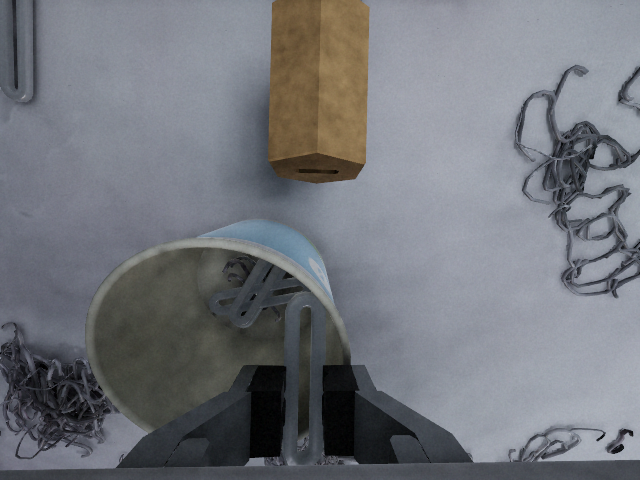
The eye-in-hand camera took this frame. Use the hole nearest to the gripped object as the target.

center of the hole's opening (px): (316, 171)
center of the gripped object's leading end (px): (306, 291)
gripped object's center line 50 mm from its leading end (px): (303, 438)
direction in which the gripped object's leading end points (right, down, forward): [0.02, -1.00, 0.02]
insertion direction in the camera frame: [0.02, -1.00, 0.01]
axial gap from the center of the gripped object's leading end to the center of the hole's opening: 0.0417 m
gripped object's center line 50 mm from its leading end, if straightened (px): (302, 437)
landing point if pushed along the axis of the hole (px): (309, 171)
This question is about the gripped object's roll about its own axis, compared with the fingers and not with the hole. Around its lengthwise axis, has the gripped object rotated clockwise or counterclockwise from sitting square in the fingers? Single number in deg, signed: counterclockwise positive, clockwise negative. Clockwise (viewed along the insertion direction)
-11
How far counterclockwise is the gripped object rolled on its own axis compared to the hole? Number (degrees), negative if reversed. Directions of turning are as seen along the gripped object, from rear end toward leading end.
-13
